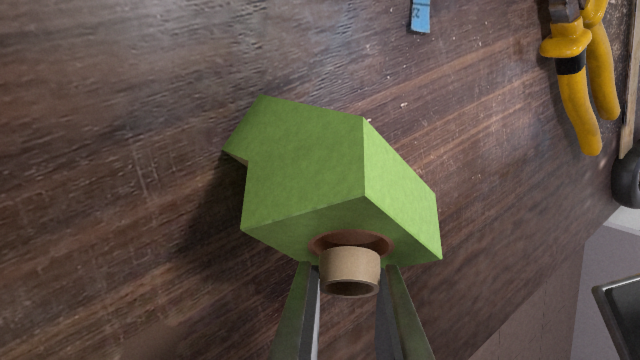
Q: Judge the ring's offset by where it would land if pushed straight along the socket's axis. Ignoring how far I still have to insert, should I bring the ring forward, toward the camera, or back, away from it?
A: I should bring it forward.

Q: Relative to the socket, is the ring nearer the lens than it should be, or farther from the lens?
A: Farther

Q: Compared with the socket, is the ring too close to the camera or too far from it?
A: Too far
